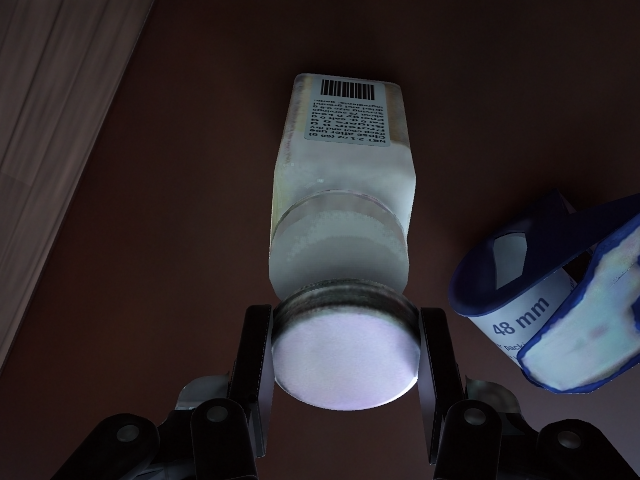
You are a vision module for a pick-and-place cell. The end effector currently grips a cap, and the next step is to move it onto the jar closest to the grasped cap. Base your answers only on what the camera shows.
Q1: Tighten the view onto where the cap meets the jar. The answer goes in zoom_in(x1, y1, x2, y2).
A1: zoom_in(160, 120, 520, 480)
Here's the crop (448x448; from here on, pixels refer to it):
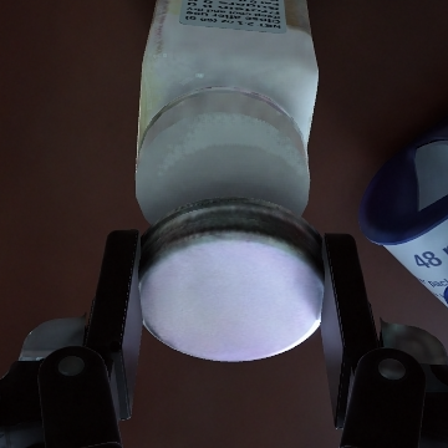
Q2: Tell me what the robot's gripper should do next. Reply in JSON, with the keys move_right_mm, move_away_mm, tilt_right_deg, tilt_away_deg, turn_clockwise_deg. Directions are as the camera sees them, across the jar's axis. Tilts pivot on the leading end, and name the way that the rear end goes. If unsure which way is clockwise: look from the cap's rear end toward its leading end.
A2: {"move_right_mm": -2.4, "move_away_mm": -18.3, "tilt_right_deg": 0, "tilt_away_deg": -8, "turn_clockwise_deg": 0}
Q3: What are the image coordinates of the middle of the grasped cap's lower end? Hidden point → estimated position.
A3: x=231, y=267
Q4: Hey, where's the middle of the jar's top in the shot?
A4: x=221, y=188
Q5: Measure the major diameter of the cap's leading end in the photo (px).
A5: 197 px
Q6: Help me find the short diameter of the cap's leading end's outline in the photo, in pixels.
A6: 133 px
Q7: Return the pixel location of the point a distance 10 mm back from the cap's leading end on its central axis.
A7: x=231, y=301
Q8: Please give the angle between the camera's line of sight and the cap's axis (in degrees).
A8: 47°
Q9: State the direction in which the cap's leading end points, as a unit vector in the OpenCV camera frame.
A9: [0.03, -0.64, 0.77]
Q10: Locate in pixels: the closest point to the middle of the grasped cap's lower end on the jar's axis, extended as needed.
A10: x=221, y=200
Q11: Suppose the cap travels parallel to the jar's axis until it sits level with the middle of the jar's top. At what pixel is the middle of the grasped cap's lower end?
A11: x=231, y=254
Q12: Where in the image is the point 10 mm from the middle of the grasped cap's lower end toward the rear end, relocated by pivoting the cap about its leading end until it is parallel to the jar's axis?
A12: x=230, y=296
